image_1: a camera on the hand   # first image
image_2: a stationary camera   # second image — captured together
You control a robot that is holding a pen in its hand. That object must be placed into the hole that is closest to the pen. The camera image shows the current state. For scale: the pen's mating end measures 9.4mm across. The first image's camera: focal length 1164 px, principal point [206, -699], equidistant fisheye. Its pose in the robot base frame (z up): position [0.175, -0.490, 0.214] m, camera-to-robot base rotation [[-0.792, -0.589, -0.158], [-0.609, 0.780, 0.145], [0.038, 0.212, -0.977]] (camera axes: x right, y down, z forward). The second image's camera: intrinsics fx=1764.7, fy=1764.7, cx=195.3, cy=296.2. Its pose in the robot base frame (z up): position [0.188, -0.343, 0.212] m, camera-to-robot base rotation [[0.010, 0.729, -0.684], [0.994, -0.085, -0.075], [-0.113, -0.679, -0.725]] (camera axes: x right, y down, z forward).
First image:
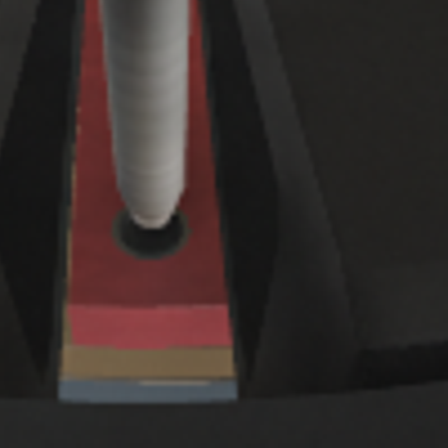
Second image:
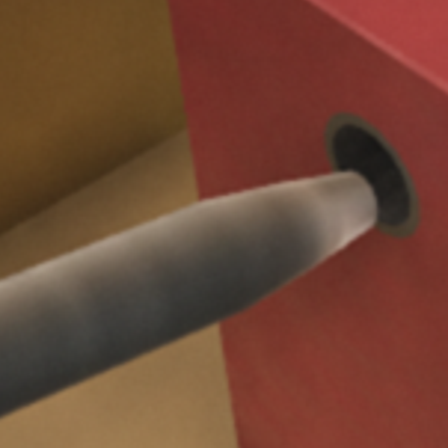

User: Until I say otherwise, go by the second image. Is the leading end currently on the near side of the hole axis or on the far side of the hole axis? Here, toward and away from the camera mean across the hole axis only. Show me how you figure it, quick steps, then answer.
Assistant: The second image: leading end at [357, 200], hole at [371, 175]
The first image: leading end at [151, 214], hole at [150, 229]
Let g be the gap along the axis, d the offset away from the second image's camera, and s the offset downward in the second image
s ≈ 1.2 mm
In the second image it looks 2.4 mm out along the axis: 0.89 g + 0.46 d = 2.4
In the first image it looks 0.3 mm across the axis (right is positive): 0.65 d - 0.76 s = 0.3
Solving: g = 1.7 mm, d = 1.9 mm
=> far side
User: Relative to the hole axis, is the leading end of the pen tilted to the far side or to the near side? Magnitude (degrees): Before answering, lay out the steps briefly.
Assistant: If it were straight, the pen would be seen about 63° from end-on
It's seen about 54° from end-on
Its rear end leans 63 - 54 = 9° to the near side, so its leading end points to the far side
=> 9° to the far side
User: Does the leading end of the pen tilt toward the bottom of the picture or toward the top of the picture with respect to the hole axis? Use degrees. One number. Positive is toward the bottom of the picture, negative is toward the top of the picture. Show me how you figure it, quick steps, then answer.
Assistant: Leading end at [357, 200]
30 mm back along its center line: [99, 307]
If it were straight, that would be at [105, 362]
The difference has a component of 49.5 px toward the top of the picture
At about 11.26 px/mm, that's 49.5 / 11.26 = 4.4 mm
Its rear end leans asin(4.4 / 30) = 8° that way, so its leading end points toward the bottom of the picture
=> 8
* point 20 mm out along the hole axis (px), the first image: [148, 169]
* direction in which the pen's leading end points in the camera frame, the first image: [-0.02, 0.91, 0.42]
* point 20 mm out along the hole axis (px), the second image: [206, 281]
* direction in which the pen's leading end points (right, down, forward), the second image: [0.80, -0.34, 0.50]
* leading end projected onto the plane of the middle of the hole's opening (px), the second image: [370, 191]
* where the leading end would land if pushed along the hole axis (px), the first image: [152, 219]
